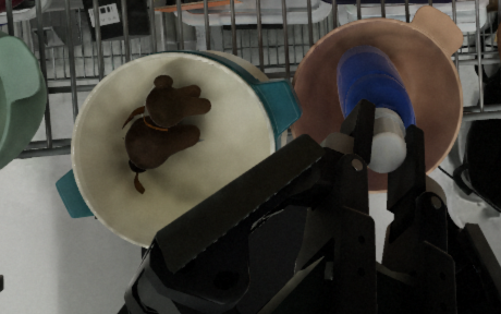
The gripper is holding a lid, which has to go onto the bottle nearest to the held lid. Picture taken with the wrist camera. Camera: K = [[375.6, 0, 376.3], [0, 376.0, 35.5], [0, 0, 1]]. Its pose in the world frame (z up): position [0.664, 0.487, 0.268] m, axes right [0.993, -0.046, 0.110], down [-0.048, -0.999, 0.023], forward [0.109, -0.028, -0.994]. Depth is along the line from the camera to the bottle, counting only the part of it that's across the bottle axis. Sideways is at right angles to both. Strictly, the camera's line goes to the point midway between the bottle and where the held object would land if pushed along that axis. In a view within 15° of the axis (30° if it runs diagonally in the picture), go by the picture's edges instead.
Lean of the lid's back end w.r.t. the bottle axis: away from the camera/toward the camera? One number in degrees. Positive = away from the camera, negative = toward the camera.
+8
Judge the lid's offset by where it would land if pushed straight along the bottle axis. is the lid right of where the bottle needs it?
no
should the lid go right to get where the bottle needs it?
yes
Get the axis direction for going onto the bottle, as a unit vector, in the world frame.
[0.00, 0.00, -1.00]
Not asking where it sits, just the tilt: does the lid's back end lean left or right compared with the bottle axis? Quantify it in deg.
left, 4°
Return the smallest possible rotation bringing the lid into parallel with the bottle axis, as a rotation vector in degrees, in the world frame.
[-9, 0, 0]
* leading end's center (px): (379, 130)
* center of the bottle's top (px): (385, 125)
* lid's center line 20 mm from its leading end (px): (384, 148)
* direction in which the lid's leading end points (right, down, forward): [-0.11, -0.17, 0.98]
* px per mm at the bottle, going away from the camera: 1.9
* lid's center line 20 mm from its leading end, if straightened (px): (384, 142)
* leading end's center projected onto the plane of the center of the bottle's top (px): (378, 128)
